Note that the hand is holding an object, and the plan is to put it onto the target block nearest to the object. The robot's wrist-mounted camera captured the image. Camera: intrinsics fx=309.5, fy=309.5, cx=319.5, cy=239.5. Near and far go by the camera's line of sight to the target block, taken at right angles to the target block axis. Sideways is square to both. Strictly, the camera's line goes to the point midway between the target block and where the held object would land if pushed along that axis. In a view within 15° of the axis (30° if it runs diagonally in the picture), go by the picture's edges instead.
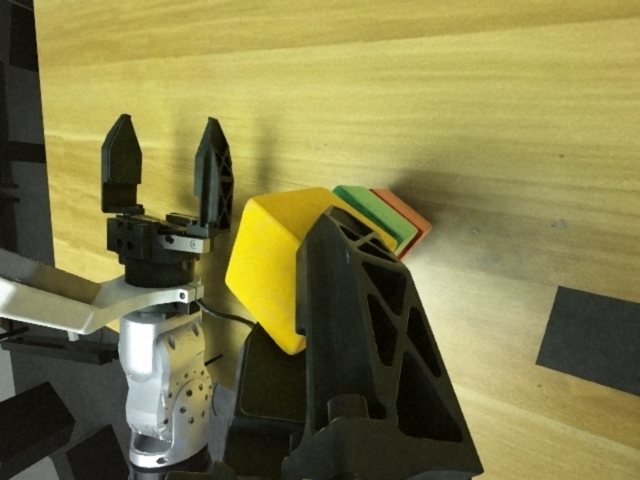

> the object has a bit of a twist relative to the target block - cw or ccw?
ccw
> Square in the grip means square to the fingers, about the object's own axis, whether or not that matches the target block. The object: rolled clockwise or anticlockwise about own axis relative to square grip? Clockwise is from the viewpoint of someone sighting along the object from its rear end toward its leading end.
Anticlockwise
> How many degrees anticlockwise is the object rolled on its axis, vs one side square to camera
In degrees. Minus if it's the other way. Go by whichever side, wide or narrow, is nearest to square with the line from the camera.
33
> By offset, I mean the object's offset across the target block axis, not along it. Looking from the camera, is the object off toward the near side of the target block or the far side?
Near side
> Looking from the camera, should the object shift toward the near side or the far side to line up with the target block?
Far side
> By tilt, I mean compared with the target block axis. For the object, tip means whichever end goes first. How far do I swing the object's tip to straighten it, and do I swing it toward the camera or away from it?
14°, away from the camera
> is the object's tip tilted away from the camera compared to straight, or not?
no
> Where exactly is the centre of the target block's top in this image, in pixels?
(343, 244)
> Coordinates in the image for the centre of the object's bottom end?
(339, 249)
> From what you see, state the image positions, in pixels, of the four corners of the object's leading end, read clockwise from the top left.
(323, 184), (400, 241), (355, 313), (294, 255)
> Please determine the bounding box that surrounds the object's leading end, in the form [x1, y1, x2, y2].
[294, 184, 400, 313]
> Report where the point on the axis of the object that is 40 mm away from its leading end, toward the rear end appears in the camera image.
(268, 279)
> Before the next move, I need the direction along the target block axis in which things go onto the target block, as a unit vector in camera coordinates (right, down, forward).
[0.45, -0.13, 0.88]
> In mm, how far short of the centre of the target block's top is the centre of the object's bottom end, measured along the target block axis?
14 mm
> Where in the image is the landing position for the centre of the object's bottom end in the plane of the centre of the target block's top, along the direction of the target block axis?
(351, 245)
